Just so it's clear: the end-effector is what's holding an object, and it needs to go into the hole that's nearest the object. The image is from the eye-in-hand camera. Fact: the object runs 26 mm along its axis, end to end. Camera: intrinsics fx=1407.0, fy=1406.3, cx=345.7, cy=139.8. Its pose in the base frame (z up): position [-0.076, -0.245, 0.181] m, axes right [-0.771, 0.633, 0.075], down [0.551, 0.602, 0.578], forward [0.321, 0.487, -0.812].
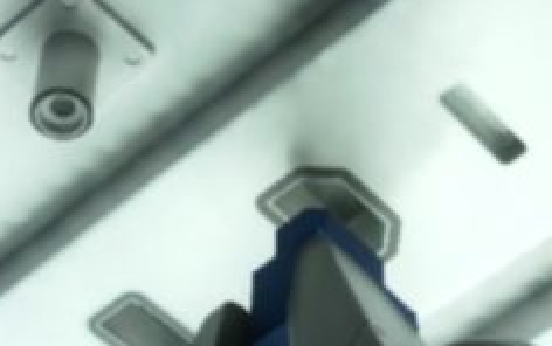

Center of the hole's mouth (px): (336, 220)
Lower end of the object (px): (334, 250)
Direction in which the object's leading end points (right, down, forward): [-0.02, -0.53, 0.85]
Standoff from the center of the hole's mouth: 8.8 mm
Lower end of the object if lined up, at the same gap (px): (340, 258)
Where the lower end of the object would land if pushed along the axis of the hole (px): (330, 212)
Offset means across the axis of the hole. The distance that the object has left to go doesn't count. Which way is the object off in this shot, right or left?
It's off to the left.
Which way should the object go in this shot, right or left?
It should go right.
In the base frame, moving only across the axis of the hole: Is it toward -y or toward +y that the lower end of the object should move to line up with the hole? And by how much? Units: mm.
+y, 1.8 mm
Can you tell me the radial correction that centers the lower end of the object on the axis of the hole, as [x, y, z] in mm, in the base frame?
[0.3, 1.8, 0.0]
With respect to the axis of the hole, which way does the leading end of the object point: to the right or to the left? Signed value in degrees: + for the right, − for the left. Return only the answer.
3
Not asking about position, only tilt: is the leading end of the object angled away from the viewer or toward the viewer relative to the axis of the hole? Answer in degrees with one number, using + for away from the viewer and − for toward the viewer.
4
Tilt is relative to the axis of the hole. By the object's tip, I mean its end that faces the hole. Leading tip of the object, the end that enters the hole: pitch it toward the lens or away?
Toward the lens
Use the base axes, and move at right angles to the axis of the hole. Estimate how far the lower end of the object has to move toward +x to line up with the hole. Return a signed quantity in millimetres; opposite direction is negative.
0.3
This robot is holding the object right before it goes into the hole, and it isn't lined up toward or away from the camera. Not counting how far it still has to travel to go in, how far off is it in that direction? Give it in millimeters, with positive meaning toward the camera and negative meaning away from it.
+1.7 mm
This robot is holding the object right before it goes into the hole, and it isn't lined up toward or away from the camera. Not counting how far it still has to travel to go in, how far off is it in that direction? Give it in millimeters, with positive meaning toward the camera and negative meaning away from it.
+1.7 mm
